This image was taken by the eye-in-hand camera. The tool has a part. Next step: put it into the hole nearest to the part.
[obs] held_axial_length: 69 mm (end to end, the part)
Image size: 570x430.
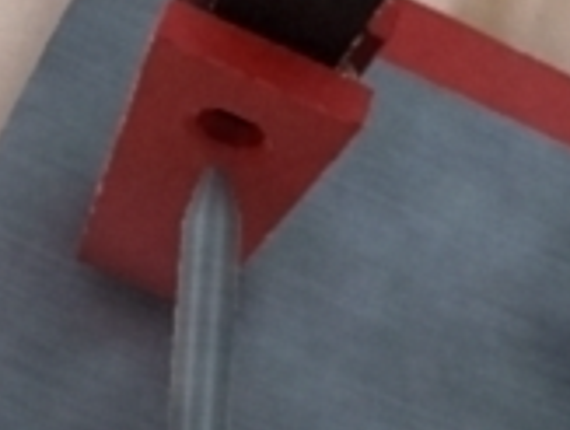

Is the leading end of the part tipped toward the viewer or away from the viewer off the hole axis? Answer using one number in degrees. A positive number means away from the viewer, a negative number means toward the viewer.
-9

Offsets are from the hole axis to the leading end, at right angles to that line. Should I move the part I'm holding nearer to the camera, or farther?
I should move it nearer.

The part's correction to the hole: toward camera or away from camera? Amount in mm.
Toward camera, 2.1 mm.

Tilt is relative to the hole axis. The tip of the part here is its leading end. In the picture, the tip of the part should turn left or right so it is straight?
right

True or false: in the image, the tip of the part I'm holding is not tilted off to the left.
False
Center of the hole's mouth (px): (227, 135)
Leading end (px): (216, 168)
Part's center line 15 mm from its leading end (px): (206, 309)
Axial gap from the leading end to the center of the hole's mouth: 2.9 mm
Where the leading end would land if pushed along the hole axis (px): (225, 145)
